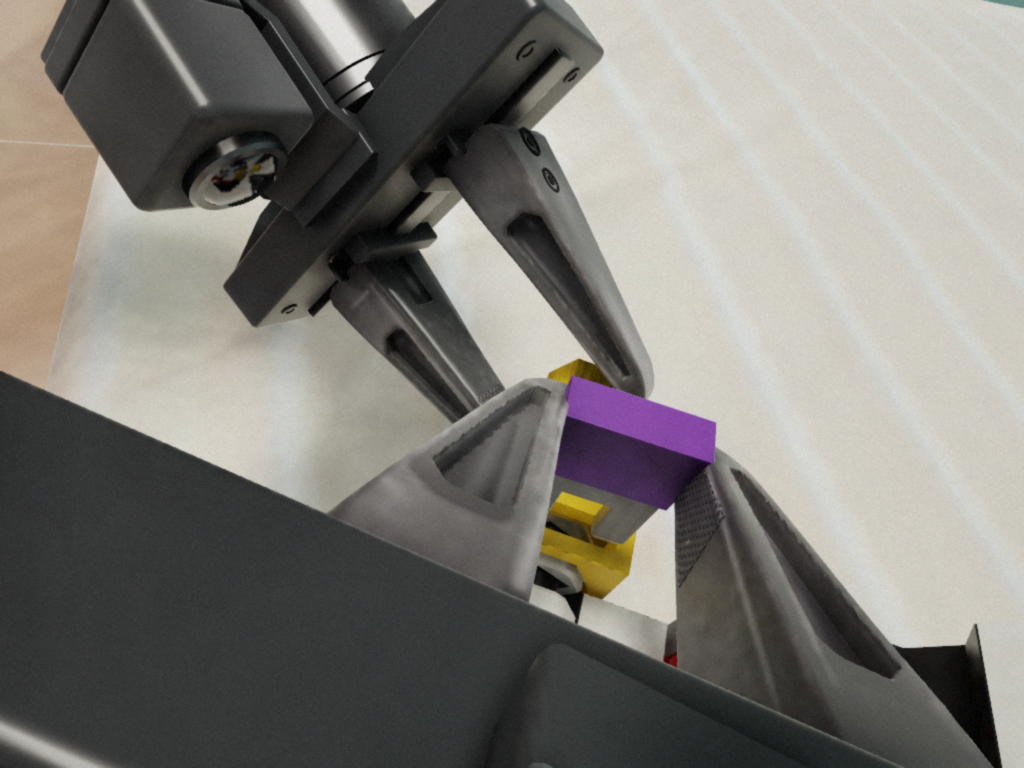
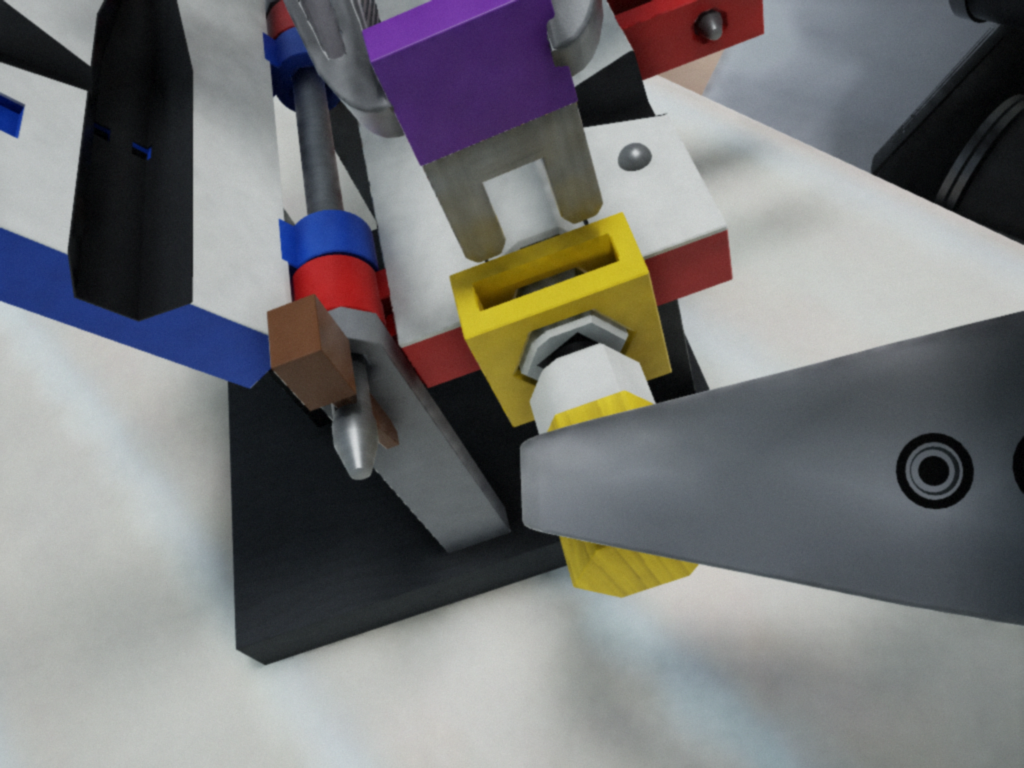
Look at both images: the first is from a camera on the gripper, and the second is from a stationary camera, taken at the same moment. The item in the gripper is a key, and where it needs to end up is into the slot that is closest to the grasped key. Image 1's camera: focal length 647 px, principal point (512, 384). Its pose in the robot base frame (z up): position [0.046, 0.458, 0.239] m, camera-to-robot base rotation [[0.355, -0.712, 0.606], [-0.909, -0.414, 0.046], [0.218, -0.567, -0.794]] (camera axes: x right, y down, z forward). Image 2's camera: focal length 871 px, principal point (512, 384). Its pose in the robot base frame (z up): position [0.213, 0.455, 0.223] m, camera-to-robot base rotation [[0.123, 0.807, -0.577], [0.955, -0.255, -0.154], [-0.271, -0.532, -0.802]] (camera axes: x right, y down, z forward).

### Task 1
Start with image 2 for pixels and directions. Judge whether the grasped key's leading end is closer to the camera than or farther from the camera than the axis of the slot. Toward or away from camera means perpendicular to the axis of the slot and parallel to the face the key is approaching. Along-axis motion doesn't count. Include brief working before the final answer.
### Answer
Image 2: bottom at (536, 235), slot at (544, 272)
Image 1: bottom at (564, 524), slot at (564, 519)
Let g be the gap along the axis, d the offset away from image 2's camera, and s the offset to the right in image 2
s ≈ 0.8 mm
In image 2 it looks 6.1 mm out along the axis: 0.68 g + 0.74 d = 6.1
In image 1 it looks -0.8 mm out along the axis: 0.49 g - 0.82 d - 0.3 s = -0.8
Solving: g = 5.0 mm, d = 3.7 mm
Answer: farther
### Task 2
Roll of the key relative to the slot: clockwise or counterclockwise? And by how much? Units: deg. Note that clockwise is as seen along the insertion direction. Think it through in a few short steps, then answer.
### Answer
Across its bottom, its midline runs from (473, 261) to (599, 210)
Matched to the slot, that would run from (472, 259) to (600, 211)
So it's rolled about 2° counterclockwise
Answer: counterclockwise, 2°
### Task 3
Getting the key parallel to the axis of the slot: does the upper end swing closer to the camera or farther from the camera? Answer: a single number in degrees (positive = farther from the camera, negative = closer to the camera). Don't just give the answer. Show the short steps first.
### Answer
If it were straight, the key would be seen about 45° from end-on
It's seen about 46° from end-on
Its upper end leans 46 - 45 = 1° farther from the camera, so its bottom points closer to the camera
Answer: -1
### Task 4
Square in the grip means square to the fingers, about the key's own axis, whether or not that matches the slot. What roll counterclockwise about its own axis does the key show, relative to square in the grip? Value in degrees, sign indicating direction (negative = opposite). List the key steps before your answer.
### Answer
Across its bottom, its midline runs from (473, 261) to (599, 210)
Square in the fingers, that would run from (472, 255) to (601, 215)
So it's rolled about 7° counterclockwise
Answer: 7
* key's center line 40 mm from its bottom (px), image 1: (636, 426)
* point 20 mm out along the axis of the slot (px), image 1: (594, 477)
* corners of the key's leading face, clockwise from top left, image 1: (514, 501), (617, 534), (615, 546), (511, 513)
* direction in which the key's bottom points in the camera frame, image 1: [-0.21, 0.55, 0.80]
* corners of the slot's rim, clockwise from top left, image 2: (471, 284), (608, 233), (619, 260), (479, 311)
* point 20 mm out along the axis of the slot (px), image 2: (512, 187)
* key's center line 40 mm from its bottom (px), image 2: (457, 25)
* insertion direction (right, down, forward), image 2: [0.27, 0.53, 0.80]
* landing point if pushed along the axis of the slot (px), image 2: (543, 255)
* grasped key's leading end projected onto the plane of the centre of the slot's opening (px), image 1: (557, 533)
